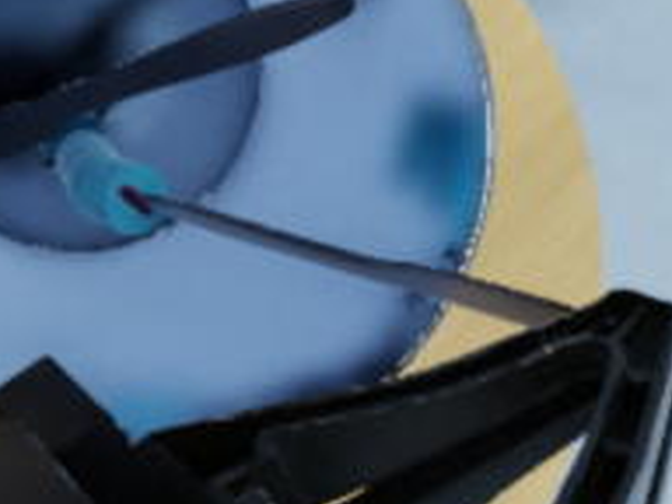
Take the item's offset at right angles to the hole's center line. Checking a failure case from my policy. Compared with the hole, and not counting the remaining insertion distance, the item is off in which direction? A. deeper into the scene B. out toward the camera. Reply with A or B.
A
